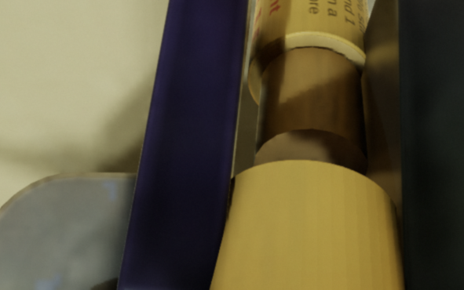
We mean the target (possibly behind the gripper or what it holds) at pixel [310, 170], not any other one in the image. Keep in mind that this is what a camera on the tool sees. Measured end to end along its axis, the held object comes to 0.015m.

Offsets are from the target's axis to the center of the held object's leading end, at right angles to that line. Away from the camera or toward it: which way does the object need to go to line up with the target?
away
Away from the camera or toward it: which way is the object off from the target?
toward
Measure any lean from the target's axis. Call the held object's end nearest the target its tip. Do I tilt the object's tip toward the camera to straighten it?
No.
